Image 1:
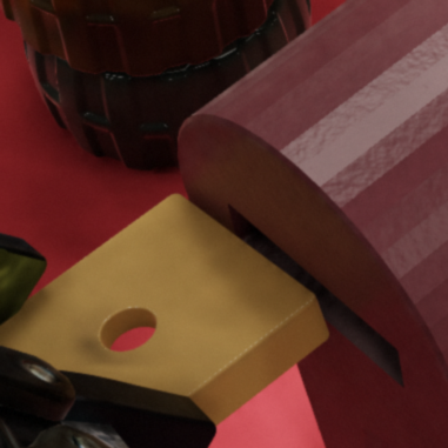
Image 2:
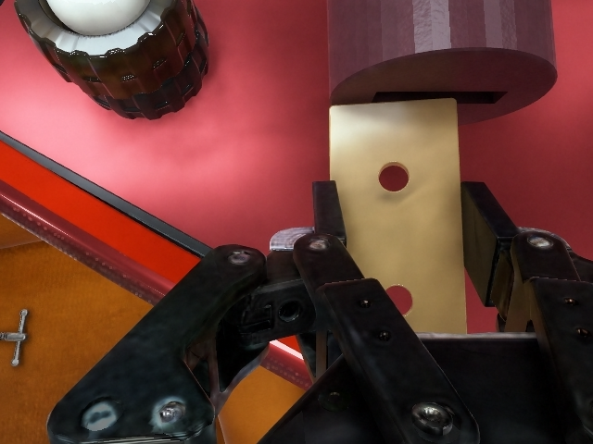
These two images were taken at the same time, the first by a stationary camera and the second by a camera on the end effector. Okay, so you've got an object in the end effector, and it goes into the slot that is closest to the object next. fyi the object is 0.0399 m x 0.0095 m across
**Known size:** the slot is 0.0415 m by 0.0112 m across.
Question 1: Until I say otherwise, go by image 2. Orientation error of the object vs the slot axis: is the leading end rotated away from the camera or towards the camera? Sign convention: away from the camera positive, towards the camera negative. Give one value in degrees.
0
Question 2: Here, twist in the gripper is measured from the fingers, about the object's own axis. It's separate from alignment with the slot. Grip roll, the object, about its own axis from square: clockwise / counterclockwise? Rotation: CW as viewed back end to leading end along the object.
counterclockwise
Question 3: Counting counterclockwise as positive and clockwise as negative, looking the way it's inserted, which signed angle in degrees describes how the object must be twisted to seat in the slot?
-12°
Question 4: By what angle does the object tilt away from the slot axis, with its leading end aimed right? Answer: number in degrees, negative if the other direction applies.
+1
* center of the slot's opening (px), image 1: [314, 294]
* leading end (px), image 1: [252, 261]
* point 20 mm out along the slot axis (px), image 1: [220, 369]
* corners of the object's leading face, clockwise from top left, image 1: [175, 189], [319, 296], [333, 336], [192, 229]
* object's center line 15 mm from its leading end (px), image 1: [182, 314]
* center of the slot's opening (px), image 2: [437, 97]
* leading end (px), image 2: [391, 106]
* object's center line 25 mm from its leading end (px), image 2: [393, 181]
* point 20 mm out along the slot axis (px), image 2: [441, 158]
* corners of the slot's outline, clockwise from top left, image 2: [376, 91], [508, 91], [494, 103], [370, 104]
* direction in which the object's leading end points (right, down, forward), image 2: [0.00, -0.99, 0.13]
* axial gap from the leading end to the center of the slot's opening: 2 mm
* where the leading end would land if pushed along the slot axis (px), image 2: [391, 101]
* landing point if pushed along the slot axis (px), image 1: [260, 255]
